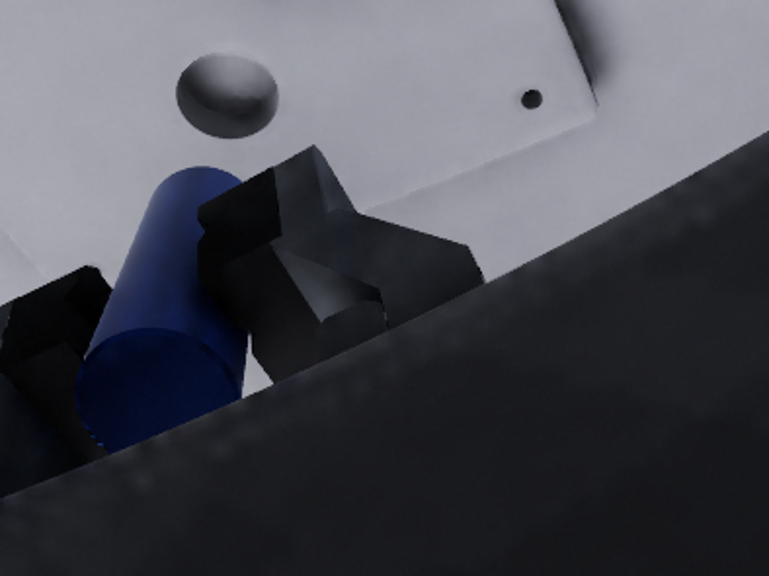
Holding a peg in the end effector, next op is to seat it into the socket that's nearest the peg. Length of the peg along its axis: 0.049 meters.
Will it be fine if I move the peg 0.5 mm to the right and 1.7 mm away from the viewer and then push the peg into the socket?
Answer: Not yet. Swing the peg's rear end 19 degrees away from the viewer, pivoting on its leading end. Then make that move, and slide it straight in.

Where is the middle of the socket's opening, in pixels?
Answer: [227, 97]

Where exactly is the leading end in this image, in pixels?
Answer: [203, 219]

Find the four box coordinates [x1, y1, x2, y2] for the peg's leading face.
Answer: [147, 165, 260, 271]

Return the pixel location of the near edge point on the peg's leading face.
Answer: [213, 166]

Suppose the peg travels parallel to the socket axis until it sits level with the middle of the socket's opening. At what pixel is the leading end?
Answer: [225, 88]
